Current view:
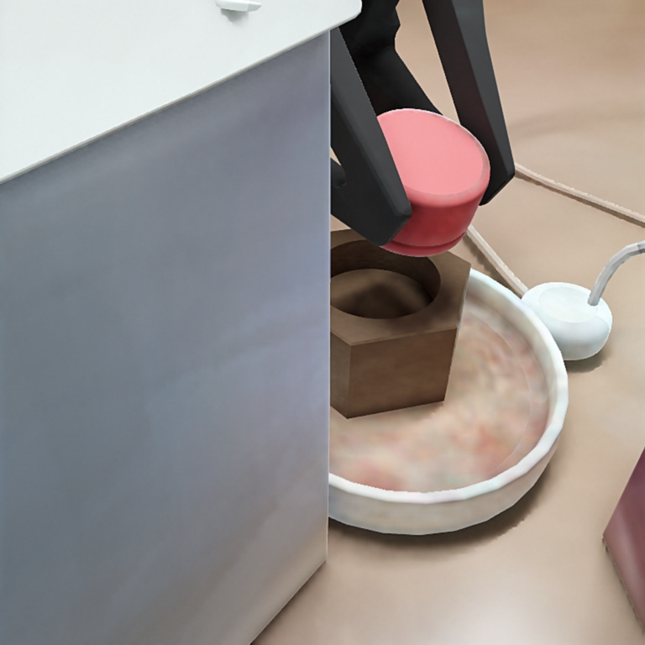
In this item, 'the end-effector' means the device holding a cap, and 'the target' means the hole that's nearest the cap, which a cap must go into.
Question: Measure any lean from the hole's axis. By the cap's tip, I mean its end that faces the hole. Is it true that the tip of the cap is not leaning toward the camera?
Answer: Yes

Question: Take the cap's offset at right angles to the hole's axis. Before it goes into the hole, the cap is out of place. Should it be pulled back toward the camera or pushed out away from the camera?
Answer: Pushed out

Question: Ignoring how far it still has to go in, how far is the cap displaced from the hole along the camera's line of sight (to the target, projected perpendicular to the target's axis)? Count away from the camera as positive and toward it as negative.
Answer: -3.4 mm

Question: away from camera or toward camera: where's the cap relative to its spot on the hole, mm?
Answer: toward camera, 3.4 mm

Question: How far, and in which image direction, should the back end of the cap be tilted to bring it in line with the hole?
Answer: 12° to the left

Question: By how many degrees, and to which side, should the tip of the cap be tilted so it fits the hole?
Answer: 12° to the right

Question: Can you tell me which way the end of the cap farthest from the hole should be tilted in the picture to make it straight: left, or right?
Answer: Left

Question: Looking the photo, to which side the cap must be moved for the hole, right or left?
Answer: Left

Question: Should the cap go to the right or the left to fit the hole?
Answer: It should go to the left.

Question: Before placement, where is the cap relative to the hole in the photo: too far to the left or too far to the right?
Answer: It's too far to the right.
